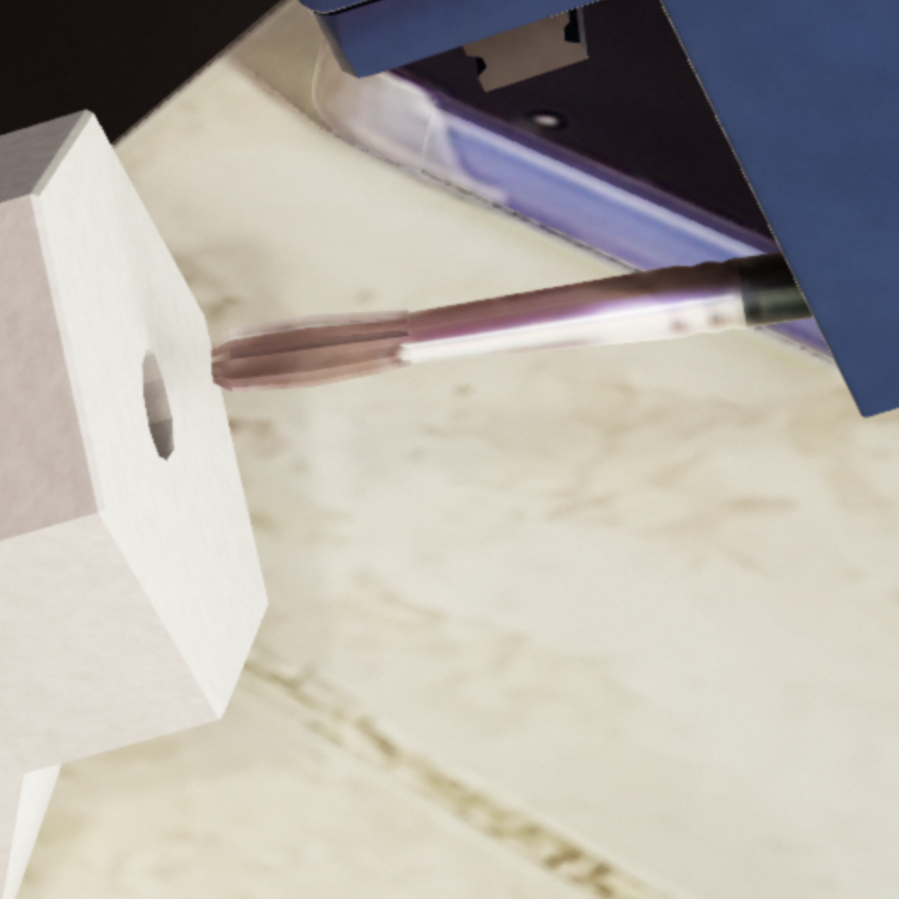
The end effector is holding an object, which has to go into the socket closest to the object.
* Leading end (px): (212, 363)
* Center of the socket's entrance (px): (158, 407)
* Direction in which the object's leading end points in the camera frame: [-0.98, 0.14, 0.13]
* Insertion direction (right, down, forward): [-0.93, 0.28, 0.23]
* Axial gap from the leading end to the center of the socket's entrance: 4.8 mm
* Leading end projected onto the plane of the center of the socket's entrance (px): (159, 379)

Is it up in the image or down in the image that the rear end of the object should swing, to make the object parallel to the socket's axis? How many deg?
Up, 8°

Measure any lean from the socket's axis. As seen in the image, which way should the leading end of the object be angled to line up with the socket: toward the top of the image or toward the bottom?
bottom

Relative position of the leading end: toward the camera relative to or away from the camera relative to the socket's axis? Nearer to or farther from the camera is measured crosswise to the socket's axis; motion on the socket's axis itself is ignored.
Away

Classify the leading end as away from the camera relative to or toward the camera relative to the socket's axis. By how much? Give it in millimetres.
Away, 3.4 mm

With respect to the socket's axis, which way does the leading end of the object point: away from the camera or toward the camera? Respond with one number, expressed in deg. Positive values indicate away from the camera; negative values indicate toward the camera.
-6

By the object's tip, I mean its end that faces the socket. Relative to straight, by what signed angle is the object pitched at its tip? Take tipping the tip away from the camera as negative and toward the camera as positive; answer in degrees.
+6°
